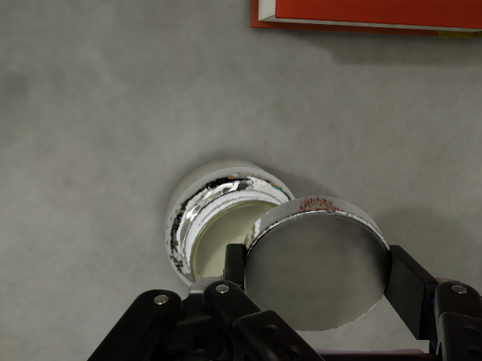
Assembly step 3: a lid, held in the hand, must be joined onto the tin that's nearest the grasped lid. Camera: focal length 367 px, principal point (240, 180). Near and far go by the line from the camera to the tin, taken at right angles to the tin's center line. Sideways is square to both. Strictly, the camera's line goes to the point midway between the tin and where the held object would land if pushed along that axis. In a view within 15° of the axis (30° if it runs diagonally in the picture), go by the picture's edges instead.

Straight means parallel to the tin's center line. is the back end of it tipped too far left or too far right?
left
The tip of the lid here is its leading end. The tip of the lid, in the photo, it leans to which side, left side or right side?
right
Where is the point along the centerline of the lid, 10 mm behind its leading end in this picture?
(315, 273)
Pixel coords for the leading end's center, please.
(311, 259)
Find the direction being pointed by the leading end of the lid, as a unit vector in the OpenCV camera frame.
[0.01, -0.42, 0.91]
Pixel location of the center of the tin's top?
(250, 258)
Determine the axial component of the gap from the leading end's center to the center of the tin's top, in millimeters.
24.0
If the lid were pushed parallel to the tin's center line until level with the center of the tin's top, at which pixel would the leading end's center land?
(291, 237)
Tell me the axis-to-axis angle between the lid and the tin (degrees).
18
